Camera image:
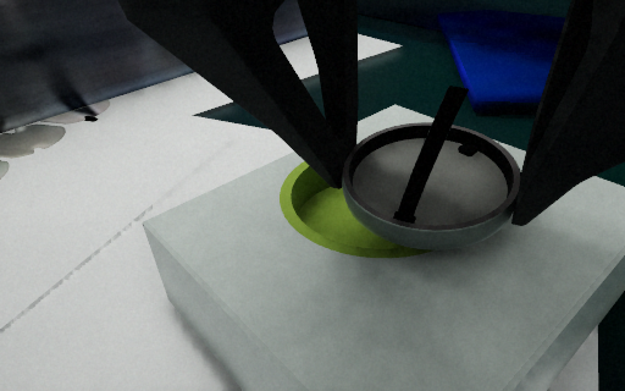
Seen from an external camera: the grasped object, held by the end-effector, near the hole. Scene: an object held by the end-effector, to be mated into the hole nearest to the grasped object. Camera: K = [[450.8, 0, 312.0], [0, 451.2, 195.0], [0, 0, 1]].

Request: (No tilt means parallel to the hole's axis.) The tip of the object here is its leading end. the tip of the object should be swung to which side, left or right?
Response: left
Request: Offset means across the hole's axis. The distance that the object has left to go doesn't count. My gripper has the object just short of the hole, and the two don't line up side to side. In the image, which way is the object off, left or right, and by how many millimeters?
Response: Right, 14.5 mm
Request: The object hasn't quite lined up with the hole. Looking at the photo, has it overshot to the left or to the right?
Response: It has overshot to the right.
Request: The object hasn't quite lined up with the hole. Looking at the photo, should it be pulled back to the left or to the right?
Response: It should be pulled back to the left.
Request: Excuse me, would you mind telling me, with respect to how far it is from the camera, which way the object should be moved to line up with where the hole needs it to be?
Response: Farther from the camera
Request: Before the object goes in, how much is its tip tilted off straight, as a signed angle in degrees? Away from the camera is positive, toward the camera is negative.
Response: +7°
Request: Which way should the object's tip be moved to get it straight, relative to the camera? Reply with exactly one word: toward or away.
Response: toward
